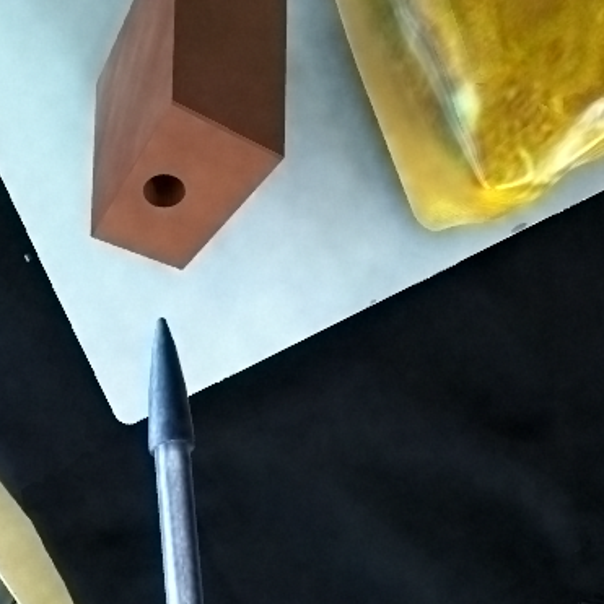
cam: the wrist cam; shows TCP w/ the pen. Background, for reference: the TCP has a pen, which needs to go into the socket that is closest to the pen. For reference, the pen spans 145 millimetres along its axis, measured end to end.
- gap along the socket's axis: 25 mm
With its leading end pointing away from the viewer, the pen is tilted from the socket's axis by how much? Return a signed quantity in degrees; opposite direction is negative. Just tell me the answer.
4.3
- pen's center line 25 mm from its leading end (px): (170, 429)
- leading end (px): (161, 320)
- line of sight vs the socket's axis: 51.5°
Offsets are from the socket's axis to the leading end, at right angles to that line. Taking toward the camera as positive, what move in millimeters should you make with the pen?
6 mm
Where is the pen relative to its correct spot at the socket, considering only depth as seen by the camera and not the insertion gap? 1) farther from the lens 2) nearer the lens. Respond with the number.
1
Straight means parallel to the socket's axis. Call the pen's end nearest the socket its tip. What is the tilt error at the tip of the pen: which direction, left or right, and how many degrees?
Left, 6.1°
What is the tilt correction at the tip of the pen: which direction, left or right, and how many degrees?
Right, 6.1°
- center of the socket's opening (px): (164, 191)
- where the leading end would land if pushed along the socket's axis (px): (164, 210)
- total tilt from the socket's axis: 7.5°
